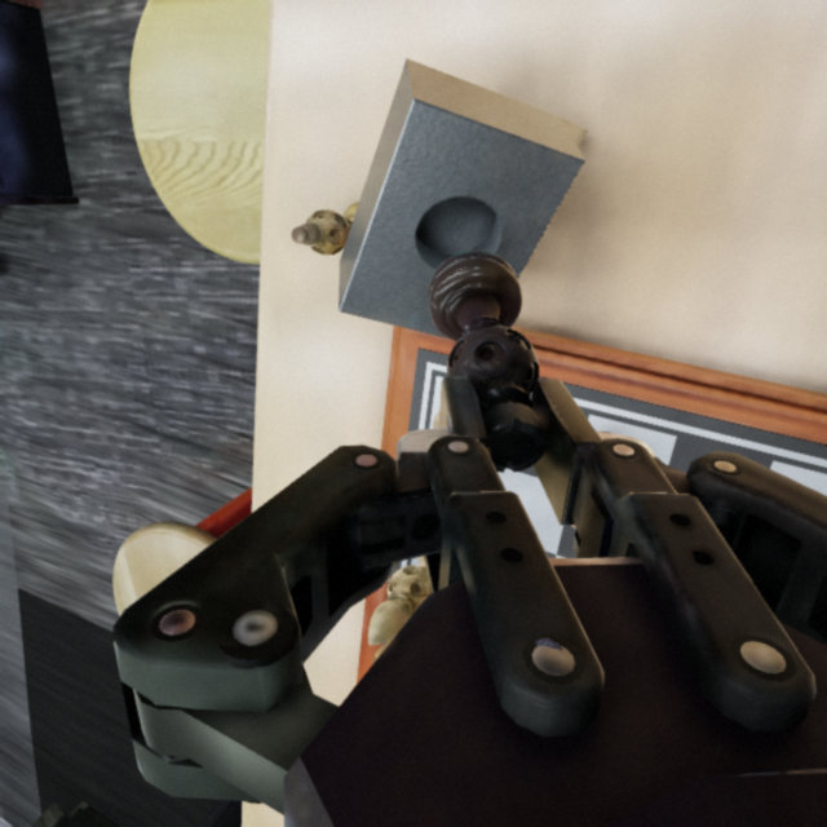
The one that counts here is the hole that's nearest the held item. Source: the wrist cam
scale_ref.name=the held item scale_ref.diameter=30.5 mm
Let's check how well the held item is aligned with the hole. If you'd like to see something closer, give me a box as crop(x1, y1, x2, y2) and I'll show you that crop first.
crop(240, 150, 730, 640)
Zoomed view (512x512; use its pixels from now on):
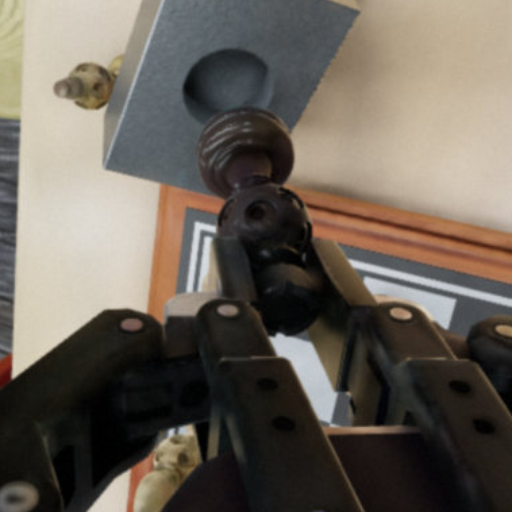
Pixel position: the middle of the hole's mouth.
(228, 91)
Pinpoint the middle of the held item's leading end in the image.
(242, 146)
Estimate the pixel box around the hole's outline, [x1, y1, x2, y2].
[182, 48, 273, 129]
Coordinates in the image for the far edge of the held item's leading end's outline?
(250, 185)
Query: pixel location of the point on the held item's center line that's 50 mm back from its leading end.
(265, 241)
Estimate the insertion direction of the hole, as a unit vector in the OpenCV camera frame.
[-0.07, -0.72, 0.69]
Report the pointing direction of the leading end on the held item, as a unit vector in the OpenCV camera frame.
[-0.05, -0.64, 0.76]
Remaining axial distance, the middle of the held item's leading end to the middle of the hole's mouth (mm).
26.7 mm
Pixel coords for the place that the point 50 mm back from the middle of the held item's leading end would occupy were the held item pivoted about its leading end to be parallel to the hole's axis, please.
(266, 256)
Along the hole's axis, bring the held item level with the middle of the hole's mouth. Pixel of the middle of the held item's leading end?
(232, 101)
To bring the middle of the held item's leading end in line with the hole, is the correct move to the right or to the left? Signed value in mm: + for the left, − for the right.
0.6
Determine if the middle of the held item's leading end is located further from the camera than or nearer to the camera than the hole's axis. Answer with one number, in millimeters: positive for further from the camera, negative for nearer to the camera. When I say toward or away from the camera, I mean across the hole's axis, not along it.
4.4
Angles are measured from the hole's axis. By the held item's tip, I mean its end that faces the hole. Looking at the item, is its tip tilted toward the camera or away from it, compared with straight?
away
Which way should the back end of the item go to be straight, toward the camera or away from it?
Away from the camera, by 6°.
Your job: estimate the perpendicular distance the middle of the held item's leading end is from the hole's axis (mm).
4.5 mm
